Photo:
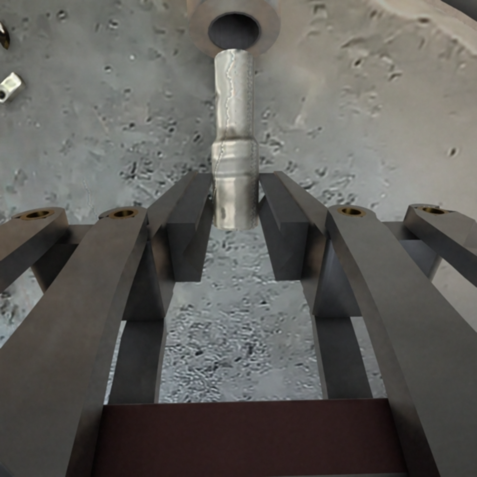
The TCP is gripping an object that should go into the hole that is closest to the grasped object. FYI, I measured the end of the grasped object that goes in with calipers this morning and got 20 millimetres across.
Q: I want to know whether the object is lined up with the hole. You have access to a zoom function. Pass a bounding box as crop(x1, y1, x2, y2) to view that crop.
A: crop(90, 0, 360, 270)
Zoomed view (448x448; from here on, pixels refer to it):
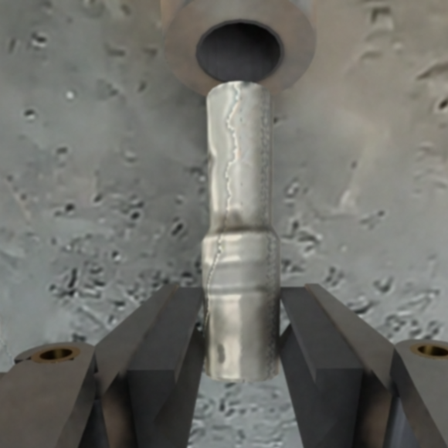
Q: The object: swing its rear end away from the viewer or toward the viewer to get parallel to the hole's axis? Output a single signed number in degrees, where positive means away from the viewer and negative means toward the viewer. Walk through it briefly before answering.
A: If it were straight, the object would be seen about 60° from end-on
It's seen about 67° from end-on
Its rear end leans 67 - 60 = 7° away from the viewer, so its leading end points toward the viewer
So: -7
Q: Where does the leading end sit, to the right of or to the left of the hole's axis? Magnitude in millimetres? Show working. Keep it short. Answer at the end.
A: Leading end at (239, 98), hole at (240, 55)
Gap along the axis ≈ 8.7 mm
Pushed straight in, it lands at (239, 62)
Its miss has a component of 1.2 px to the left
Scale that way ≈ 3.84 px/mm
Offset = 1.2 / 3.84 = 0.3 mm
So: 0.3 mm left
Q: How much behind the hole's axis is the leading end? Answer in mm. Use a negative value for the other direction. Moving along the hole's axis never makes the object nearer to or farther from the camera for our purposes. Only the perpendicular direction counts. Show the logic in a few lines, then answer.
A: Leading end at (239, 98), hole at (240, 55)
Gap along the axis ≈ 8.7 mm
Pushed straight in, it lands at (239, 62)
Its miss has a component of 6.5 px away from the viewer
Scale that way ≈ 2.81 px/mm
Offset = 6.5 / 2.81 = 2.3 mm
So: +2.3
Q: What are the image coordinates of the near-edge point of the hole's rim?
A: (239, 22)
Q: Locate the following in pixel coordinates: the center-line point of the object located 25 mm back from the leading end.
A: (241, 200)
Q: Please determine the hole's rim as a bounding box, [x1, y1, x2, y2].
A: [199, 22, 280, 82]
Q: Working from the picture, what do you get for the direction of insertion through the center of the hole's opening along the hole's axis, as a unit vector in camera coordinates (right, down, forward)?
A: [-0.03, -0.99, -0.12]
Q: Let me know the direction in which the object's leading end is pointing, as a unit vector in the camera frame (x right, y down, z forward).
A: [-0.01, -0.97, -0.24]
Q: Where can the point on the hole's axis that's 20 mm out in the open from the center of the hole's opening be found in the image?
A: (242, 138)
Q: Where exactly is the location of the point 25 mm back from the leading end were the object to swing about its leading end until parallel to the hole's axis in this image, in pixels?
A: (242, 197)
